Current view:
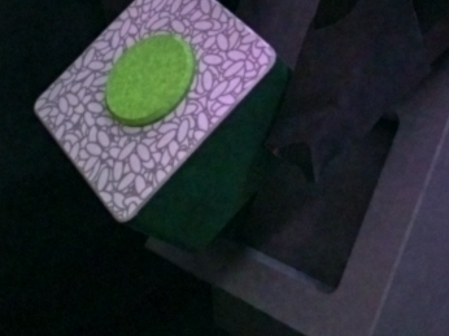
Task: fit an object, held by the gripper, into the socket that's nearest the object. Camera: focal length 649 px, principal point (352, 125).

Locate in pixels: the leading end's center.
(211, 131)

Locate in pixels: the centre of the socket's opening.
(297, 175)

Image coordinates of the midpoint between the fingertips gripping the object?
(205, 143)

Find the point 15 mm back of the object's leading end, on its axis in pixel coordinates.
(168, 97)

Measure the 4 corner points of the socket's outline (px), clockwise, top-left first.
(266, 74), (404, 111), (333, 298), (201, 232)

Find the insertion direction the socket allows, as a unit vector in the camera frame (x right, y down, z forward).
[0.49, 0.29, 0.82]

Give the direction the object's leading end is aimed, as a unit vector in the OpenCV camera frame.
[0.35, 0.42, 0.84]

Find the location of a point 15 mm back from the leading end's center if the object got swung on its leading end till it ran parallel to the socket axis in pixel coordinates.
(156, 107)

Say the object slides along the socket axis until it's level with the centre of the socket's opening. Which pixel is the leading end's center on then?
(283, 162)

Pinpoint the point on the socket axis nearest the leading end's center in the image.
(225, 146)

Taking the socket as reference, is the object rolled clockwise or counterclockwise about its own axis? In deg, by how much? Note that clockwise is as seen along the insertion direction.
18° clockwise

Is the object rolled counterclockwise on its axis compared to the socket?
no

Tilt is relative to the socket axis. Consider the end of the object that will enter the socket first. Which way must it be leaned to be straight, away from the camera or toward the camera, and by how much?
Toward the camera, 6°

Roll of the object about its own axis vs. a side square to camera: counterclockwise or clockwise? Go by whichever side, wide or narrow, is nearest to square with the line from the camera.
clockwise

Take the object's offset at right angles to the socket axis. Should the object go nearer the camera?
Yes

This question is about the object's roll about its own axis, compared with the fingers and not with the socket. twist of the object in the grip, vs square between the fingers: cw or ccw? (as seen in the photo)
cw

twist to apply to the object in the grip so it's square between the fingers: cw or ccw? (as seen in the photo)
ccw
